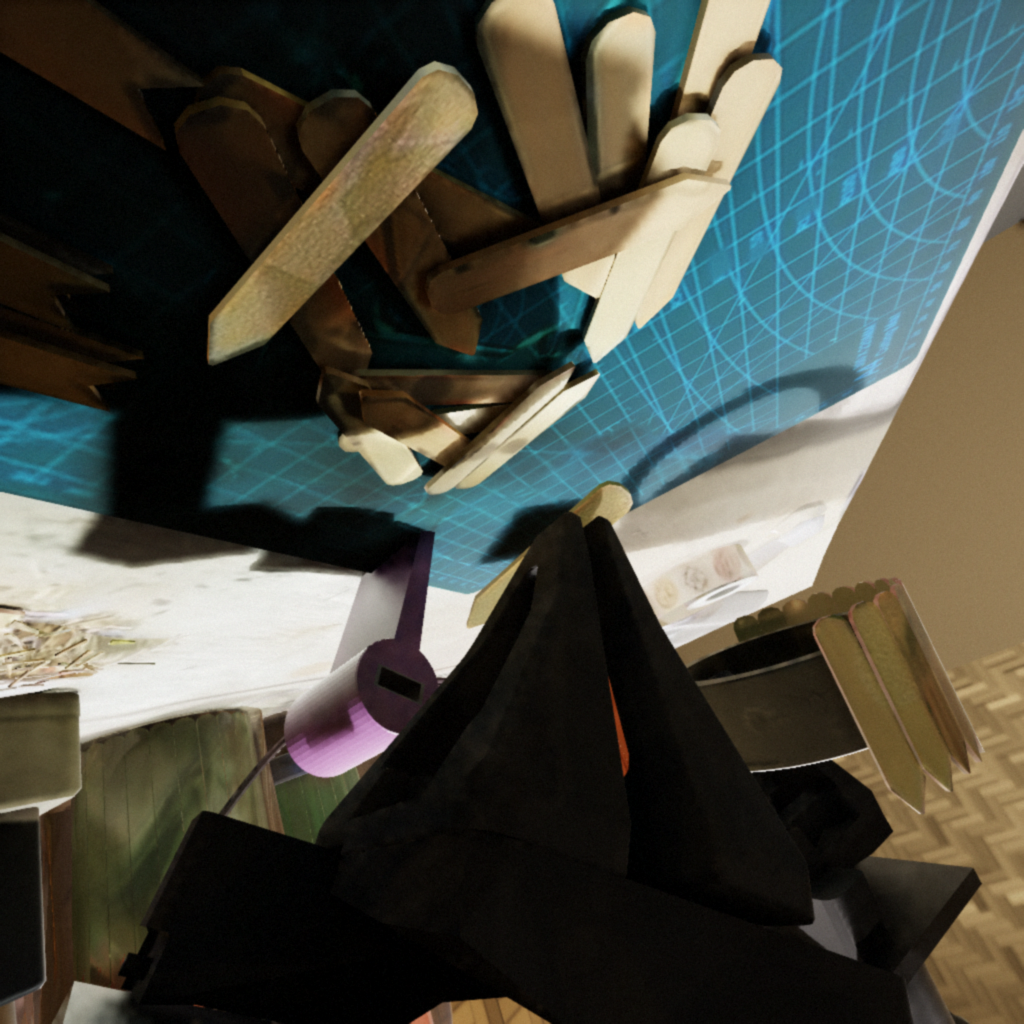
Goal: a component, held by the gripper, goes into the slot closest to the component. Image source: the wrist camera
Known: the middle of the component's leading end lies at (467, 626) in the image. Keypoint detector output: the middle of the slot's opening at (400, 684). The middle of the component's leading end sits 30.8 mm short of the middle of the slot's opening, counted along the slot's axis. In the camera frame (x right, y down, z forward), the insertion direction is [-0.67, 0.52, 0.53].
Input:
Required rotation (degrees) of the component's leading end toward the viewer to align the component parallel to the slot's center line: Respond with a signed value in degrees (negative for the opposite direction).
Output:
-8

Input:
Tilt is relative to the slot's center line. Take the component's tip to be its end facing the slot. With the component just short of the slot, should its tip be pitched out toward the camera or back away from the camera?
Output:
Back away from the camera

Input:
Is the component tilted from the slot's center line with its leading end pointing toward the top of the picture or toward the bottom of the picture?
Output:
Down

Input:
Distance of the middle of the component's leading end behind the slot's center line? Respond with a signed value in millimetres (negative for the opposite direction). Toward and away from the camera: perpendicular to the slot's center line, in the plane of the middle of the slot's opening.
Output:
4
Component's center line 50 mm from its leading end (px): (603, 507)
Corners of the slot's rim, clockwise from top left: (381, 666), (421, 684), (418, 702), (377, 684)
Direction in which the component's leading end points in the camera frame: [-0.67, 0.64, 0.38]
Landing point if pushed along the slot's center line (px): (402, 668)
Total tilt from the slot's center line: 11°
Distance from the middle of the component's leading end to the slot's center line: 5 mm
